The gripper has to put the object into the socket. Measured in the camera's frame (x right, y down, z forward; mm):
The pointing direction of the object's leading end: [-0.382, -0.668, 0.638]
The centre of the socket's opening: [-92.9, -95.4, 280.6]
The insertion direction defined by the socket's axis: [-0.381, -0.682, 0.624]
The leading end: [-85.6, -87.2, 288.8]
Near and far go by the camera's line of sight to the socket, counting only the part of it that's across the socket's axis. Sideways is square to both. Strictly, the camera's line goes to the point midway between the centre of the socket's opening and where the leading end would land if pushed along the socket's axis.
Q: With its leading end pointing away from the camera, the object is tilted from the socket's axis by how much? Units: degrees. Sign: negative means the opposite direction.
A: 1.1

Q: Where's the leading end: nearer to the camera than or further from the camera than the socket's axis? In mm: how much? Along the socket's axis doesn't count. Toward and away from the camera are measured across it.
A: further, 12.2 mm

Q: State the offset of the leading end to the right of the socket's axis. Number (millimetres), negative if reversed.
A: 5.2
